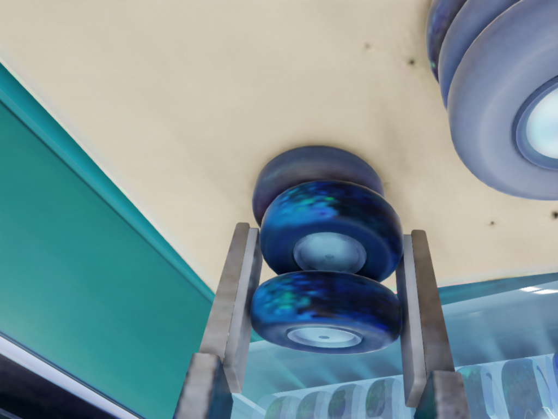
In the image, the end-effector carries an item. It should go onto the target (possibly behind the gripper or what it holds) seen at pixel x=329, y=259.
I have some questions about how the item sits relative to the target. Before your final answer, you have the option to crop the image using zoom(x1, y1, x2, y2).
zoom(180, 159, 440, 419)
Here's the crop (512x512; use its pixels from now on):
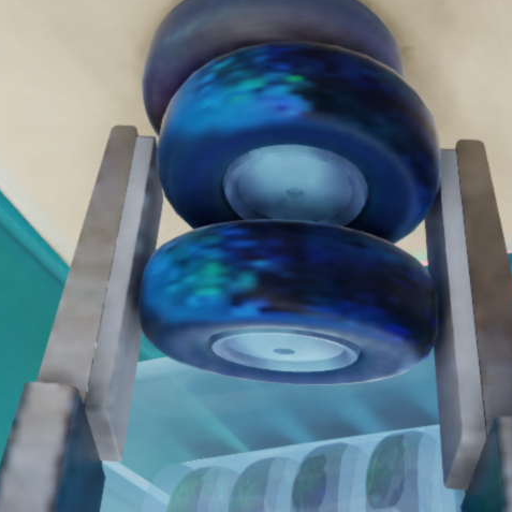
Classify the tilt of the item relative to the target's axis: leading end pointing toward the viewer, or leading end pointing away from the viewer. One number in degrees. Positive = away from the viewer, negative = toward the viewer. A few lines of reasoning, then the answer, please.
If it were straight, the item would be seen about 57° from end-on
It's seen about 70° from end-on
Its back end leans 70 - 57 = 13° away from the viewer, so its leading end points toward the viewer
Answer: -13
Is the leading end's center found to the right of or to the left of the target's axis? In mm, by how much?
left, 0.2 mm
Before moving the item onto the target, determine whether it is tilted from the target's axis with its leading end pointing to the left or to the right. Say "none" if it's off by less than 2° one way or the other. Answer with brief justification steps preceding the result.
Leading end at (288, 263)
10 mm back along its center line: (285, 328)
If it were straight, that would be at (284, 321)
The difference has a component of 1.3 px to the right
At about 6.82 px/mm, that's 1.3 / 6.82 = 0.2 mm
Its back end leans asin(0.2 / 10) = 1° that way, so its leading end points to the left
Answer: none
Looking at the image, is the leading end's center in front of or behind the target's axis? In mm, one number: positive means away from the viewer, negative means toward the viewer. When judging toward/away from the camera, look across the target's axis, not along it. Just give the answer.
7.6
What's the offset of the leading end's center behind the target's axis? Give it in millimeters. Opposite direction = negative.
7.6
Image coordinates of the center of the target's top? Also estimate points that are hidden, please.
(294, 198)
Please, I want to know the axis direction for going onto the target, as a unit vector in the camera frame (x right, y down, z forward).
[0.12, -0.73, 0.67]
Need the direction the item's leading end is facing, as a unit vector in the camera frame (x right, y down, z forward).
[0.09, -0.87, 0.48]
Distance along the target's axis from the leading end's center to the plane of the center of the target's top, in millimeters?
6.9 mm
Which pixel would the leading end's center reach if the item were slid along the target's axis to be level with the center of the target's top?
(290, 227)
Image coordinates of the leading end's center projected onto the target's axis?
(292, 235)
